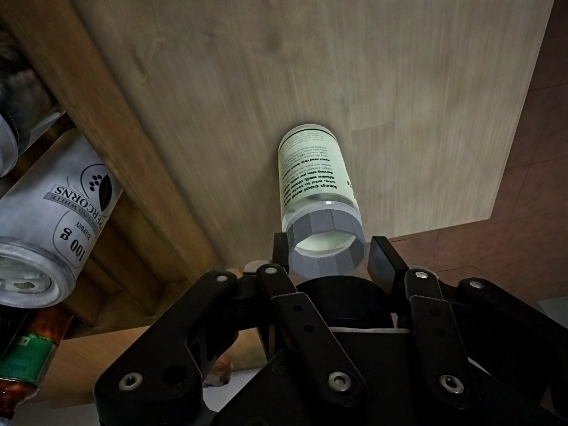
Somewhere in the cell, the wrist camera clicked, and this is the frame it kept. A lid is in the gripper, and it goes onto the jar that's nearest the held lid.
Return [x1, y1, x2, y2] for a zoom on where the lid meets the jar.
[230, 190, 420, 380]
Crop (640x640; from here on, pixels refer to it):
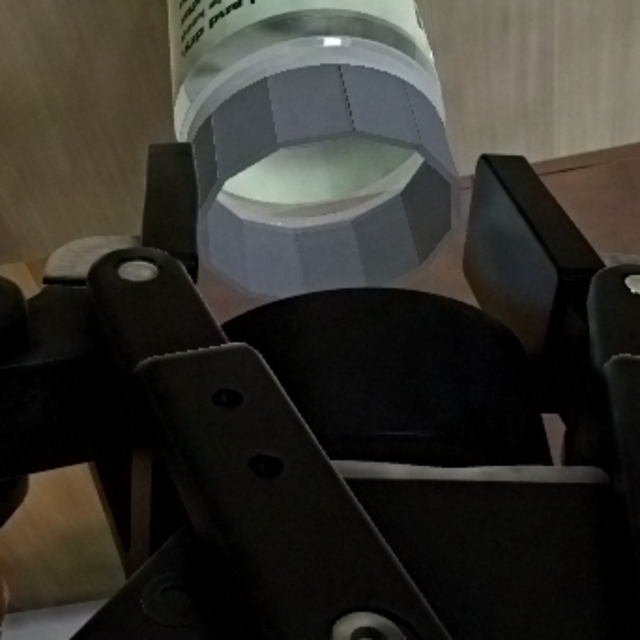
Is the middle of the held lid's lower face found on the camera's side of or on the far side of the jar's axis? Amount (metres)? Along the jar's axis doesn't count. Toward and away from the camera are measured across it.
Camera's side, 0.0004 m
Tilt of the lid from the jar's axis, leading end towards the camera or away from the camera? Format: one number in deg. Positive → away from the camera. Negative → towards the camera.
-1
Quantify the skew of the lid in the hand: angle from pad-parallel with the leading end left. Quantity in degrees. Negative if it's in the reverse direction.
0
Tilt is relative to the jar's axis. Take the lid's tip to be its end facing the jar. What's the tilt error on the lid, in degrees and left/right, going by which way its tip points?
4° right
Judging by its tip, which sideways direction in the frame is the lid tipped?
Right
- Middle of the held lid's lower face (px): (348, 387)
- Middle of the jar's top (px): (328, 225)
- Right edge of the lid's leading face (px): (530, 369)
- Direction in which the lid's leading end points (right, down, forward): [0.01, -0.70, 0.72]
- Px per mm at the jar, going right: 6.4
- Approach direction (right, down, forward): [-0.05, -0.68, 0.73]
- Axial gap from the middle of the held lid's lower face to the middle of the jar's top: 0.0288 m
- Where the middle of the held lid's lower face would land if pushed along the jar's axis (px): (318, 225)
